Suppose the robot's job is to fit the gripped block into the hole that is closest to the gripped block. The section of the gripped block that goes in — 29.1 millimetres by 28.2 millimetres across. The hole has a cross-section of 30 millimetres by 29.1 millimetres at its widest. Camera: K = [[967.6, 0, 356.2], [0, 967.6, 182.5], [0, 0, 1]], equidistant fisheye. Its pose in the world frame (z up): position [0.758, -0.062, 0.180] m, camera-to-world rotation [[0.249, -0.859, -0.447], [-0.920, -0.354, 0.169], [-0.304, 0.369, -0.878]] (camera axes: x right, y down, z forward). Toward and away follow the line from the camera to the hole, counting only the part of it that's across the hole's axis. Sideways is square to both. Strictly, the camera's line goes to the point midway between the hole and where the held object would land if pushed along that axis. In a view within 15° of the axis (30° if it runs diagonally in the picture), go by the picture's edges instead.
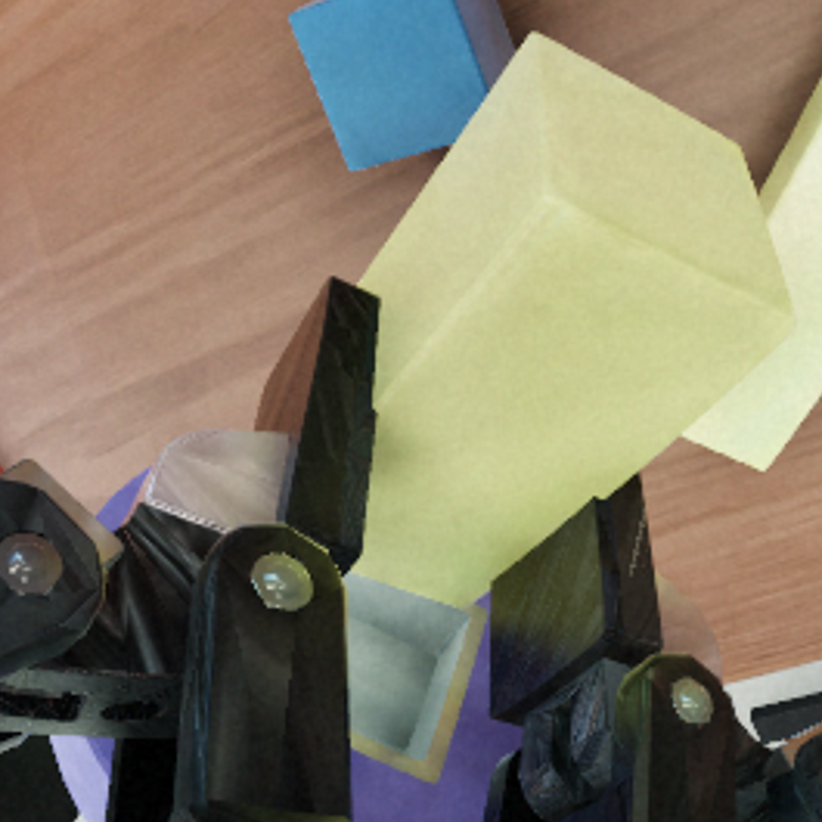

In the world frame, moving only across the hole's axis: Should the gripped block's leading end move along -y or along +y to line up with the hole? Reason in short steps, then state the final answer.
Move right ≈ 9.4 mm, along [-0.09, -0.99, 0.09]
Move to the far side ≈ -2.6 mm, along [-0.01, -0.09, -1.00]
y: 9.4 × -0.99 + -2.6 × -0.09 = -9.1 mm
So: -y

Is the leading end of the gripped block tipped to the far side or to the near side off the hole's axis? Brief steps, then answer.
If it were straight, the gripped block would be seen about 47° from end-on
It's seen about 41° from end-on
Its rear end leans 47 - 41 = 6° to the near side, so its leading end points to the far side
So: Far side

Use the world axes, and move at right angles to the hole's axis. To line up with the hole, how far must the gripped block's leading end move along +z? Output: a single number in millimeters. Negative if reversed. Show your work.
Move right ≈ 9.4 mm, along [-0.09, -0.99, 0.09]
Move to the far side ≈ -2.6 mm, along [-0.01, -0.09, -1.00]
z: 9.4 × 0.09 + -2.6 × -1.0 = 3.4 mm
So: 3.4

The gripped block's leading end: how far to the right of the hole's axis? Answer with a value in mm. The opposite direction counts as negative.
-9.4

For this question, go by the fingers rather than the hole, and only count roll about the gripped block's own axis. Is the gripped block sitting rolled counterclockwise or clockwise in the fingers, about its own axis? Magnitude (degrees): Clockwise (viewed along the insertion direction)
Counterclockwise, 1 degree

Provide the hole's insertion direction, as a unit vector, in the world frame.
[-1.00, 0.09, 0.00]

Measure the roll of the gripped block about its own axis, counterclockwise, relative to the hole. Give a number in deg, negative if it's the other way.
15

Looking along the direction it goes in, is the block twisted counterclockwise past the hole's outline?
Yes.

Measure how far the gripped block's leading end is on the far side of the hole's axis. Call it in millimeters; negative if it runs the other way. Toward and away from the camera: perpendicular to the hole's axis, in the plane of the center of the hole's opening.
2.6

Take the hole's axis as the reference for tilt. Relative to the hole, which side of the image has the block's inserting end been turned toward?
Left

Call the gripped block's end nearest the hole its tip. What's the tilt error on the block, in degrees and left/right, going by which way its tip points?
10° left

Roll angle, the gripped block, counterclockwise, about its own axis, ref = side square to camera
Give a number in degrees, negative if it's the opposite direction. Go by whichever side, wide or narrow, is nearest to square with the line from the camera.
29

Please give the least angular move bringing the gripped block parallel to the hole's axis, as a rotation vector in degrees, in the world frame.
[1, 7, 10]

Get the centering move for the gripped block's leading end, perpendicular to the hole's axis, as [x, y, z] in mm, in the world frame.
[-0.8, -9.1, 3.5]

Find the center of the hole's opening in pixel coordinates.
(361, 644)

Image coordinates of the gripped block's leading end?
(377, 486)

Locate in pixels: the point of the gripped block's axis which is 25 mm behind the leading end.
(476, 381)

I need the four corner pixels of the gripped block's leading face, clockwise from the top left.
(297, 366), (473, 437), (464, 612), (259, 544)

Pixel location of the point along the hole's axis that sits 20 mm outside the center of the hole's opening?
(411, 568)

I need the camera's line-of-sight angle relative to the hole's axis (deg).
38 degrees

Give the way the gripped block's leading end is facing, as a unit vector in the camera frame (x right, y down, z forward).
[-0.44, 0.69, 0.58]

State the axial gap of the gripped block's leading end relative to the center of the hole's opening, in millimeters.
27.6 mm

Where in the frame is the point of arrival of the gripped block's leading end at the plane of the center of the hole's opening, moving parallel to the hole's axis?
(313, 601)

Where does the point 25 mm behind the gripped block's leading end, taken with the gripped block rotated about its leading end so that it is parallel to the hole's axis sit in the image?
(451, 348)

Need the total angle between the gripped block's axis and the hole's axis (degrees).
12 degrees

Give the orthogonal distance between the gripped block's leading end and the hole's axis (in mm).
9.8 mm
